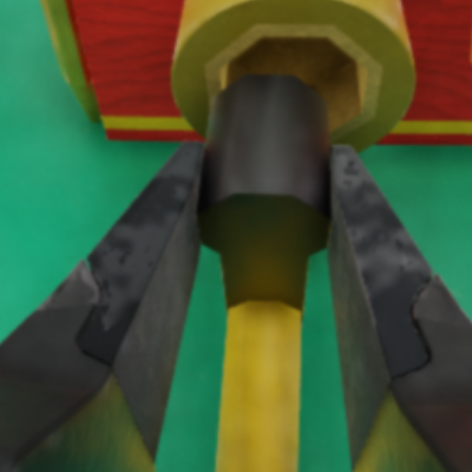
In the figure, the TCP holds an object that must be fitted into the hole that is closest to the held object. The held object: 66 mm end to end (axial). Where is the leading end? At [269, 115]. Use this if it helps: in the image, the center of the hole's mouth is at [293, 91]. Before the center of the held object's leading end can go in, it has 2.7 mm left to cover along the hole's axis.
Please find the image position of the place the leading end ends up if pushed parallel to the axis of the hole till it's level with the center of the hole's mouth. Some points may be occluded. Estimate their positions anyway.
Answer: [269, 105]

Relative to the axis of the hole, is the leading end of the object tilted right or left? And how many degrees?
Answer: Right, 1 degree

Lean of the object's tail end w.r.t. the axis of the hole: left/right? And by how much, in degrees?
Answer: Left, 1 degree

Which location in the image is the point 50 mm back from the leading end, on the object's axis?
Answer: [257, 362]

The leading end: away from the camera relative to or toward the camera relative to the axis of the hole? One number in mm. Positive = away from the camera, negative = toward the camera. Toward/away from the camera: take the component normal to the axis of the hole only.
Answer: +3.8

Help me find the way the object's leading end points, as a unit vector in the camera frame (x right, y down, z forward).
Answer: [0.05, -0.72, 0.69]

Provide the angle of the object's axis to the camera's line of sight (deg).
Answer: 47 degrees

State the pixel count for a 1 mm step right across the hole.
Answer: 5.2

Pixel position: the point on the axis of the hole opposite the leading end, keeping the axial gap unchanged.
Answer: [293, 101]

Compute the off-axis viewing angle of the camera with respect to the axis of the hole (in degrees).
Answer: 45 degrees
